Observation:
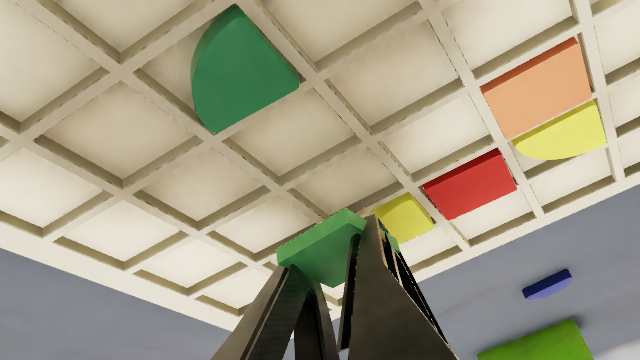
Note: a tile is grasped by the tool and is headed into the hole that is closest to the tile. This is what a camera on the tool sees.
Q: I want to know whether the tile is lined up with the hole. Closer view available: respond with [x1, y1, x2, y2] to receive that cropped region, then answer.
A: [170, 70, 450, 350]
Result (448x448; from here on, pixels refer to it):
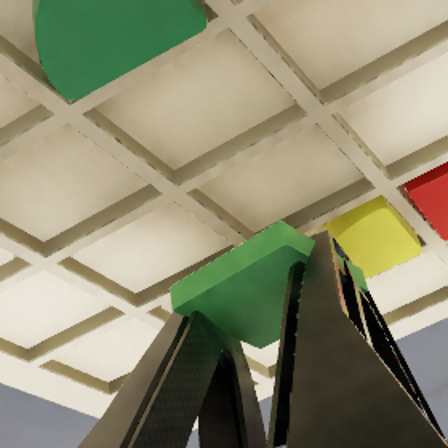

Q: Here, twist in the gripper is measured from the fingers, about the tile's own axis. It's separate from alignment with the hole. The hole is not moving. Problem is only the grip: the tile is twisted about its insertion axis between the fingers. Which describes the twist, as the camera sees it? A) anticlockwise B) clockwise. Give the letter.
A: A

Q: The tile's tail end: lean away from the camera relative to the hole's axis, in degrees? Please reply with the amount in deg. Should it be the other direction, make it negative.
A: -2

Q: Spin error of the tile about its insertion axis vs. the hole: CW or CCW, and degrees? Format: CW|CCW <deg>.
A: CCW 9

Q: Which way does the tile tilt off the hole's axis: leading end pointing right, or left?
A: right

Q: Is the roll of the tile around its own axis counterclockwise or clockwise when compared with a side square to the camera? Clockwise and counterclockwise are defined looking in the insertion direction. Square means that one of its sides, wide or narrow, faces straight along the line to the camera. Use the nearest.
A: counterclockwise

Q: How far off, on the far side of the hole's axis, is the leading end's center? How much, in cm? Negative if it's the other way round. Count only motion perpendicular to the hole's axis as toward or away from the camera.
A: 0.14

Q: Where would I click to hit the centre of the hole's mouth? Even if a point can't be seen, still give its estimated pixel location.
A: (284, 190)

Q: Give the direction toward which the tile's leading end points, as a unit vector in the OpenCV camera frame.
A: [-0.16, -0.78, 0.61]

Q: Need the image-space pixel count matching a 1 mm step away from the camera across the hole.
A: 3.0

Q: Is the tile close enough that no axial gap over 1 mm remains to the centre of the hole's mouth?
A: no

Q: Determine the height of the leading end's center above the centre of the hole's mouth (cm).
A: 1.57 cm

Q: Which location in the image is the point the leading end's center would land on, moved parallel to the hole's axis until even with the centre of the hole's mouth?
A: (247, 205)
